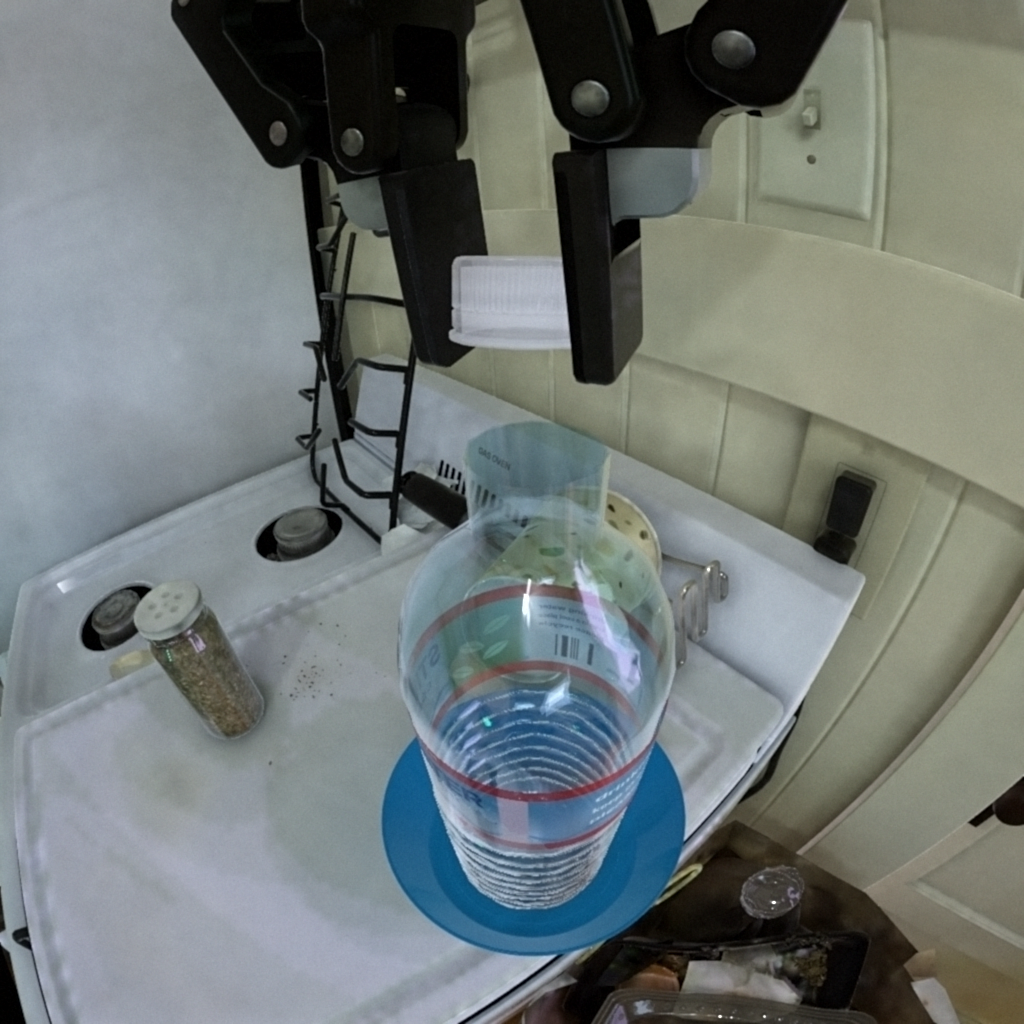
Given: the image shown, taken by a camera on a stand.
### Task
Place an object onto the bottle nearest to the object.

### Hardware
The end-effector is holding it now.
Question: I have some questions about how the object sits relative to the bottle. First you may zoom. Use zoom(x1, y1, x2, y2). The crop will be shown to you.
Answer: zoom(420, 210, 840, 630)
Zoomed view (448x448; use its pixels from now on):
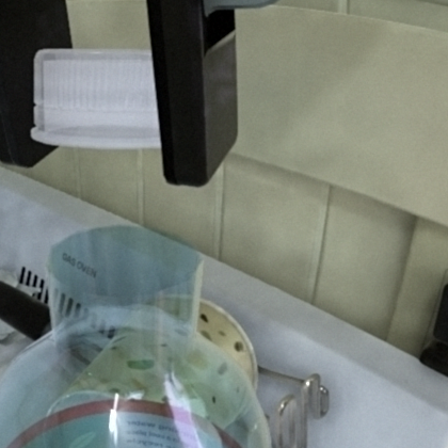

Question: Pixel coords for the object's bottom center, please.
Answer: (113, 134)

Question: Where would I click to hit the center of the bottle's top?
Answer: (123, 255)

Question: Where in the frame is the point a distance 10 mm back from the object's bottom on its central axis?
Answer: (114, 77)

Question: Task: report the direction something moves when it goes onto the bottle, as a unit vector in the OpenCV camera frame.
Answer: [0.04, 0.83, 0.56]

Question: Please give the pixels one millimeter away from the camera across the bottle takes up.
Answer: 2.9

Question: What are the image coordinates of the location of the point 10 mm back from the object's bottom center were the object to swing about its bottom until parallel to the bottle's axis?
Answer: (112, 78)

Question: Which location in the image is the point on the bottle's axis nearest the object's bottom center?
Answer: (121, 162)

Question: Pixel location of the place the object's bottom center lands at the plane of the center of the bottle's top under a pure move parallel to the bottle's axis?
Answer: (116, 214)

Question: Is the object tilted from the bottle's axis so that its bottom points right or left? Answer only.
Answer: left

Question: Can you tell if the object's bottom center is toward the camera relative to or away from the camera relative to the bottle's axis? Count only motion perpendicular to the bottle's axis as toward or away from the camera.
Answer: away

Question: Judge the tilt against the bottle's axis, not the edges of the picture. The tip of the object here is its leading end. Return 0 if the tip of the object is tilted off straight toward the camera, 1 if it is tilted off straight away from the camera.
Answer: 0

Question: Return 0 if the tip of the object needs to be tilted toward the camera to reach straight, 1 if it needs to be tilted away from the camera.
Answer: 1

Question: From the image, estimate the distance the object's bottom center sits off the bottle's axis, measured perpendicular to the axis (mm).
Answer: 17.0
